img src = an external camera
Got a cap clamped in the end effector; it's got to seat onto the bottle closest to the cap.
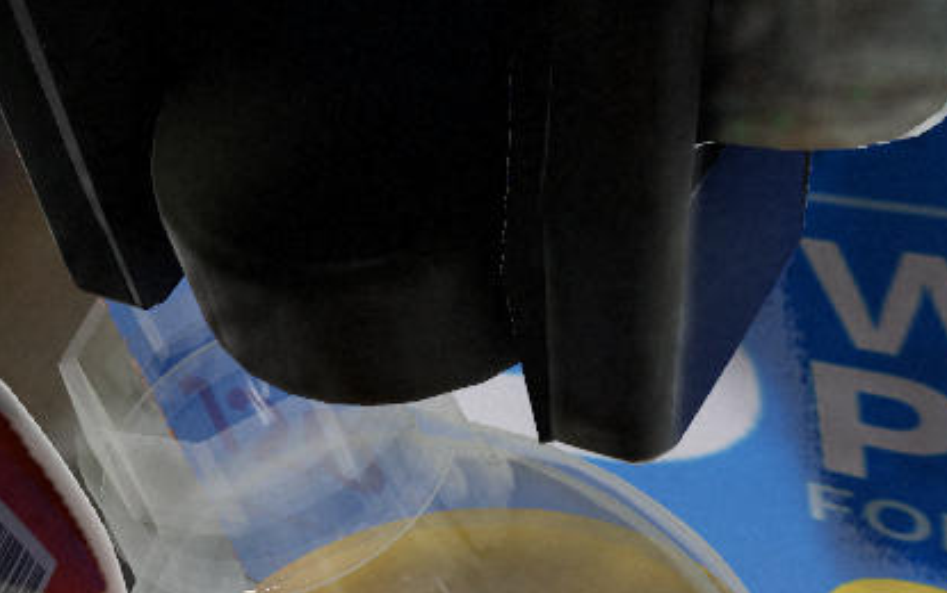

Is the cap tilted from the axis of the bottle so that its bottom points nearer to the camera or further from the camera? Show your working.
If it were straight, the cap would be seen about 48° from end-on
It's seen about 41° from end-on
Its back end leans 48 - 41 = 7° nearer to the camera, so its bottom points further from the camera
Answer: further
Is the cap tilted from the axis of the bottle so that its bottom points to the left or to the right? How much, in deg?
1° left
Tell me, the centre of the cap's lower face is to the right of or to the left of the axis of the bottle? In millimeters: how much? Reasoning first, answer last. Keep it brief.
Bottom at (411, 221), bottle at (210, 327)
Gap along the axis ≈ 3.9 mm
Pushed straight on, it lands at (424, 260)
Its miss has a component of 222.9 px to the right
Scale that way ≈ 14.75 px/mm
Offset = 222.9 / 14.75 = 15.1 mm
Answer: 15.1 mm right
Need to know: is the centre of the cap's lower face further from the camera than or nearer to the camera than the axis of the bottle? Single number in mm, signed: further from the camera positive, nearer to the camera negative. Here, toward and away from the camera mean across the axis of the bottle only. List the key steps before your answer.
Bottom at (411, 221), bottle at (210, 327)
Gap along the axis ≈ 3.9 mm
Pushed straight on, it lands at (424, 260)
Its miss has a component of 28.6 px nearer to the camera
Scale that way ≈ 9.47 px/mm
Offset = 28.6 / 9.47 = 3.0 mm
Answer: -3.0
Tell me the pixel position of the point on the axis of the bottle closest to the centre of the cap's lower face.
(193, 291)
